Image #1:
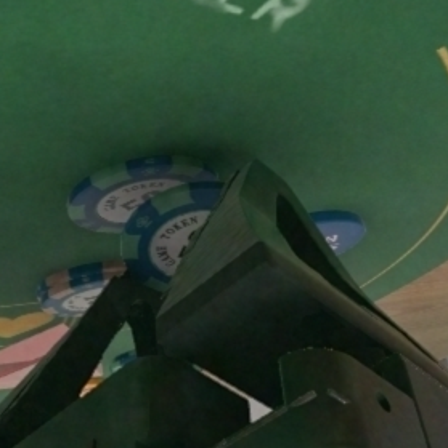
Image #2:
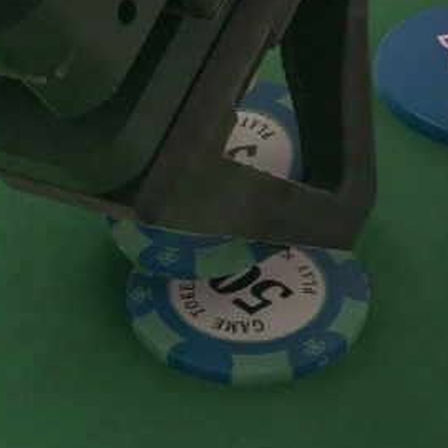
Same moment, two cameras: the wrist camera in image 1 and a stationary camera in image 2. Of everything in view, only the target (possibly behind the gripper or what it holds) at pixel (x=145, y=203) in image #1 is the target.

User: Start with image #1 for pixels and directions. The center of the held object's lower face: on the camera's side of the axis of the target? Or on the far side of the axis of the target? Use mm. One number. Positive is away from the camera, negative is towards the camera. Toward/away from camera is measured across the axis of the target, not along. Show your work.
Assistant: Image #1: leading end at [199, 237], target at [145, 203]
Image #2: leading end at [223, 183], target at [247, 286]
Let g be the gap along the axis, d the offset away from image #1's camera, and s the offset to the right in image #1
s ≈ 11.5 mm
In image #1 it looks 11.3 mm out along the axis: 0.91 g + 0.41 d - 0.01 s = 11.3
In image #2 it looks -3.9 mm across the axis (right is positive): 0.96 d - 0.29 s = -3.9
Solving: g = 12.8 mm, d = -0.6 mm
Answer: -0.6
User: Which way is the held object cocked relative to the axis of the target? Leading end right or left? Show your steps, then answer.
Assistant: Leading end at [199, 237]
10 mm back along its center line: [204, 267]
If it were straight, that would be at [208, 274]
The difference has a component of 2.2 px left
At about 4.07 px/mm, that's 2.2 / 4.07 = 0.5 mm
Its rear end leans asin(0.5 / 10) = 3° that way, so its leading end points right
Answer: right
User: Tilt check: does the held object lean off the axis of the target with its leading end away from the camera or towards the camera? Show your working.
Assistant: If it were straight, the held object would be seen about 70° from end-on
It's seen about 48° from end-on
Its rear end leans 70 - 48 = 22° towards the camera, so its leading end points away from the camera
Answer: away
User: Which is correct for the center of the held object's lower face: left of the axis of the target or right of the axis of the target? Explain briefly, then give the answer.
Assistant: Leading end at [199, 237], target at [145, 203]
Gap along the axis ≈ 12.8 mm
Pushed straight on, it lands at [189, 192]
Its miss has a component of 44.4 px right
Scale that way ≈ 3.86 px/mm
Offset = 44.4 / 3.86 = 11.5 mm
Answer: right
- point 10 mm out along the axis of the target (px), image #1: [153, 238]
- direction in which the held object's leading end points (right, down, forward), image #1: [-0.15, -0.72, 0.68]
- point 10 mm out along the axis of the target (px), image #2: [247, 239]
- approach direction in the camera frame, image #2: [-0.04, 0.73, 0.68]
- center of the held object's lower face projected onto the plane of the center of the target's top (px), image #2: [224, 242]
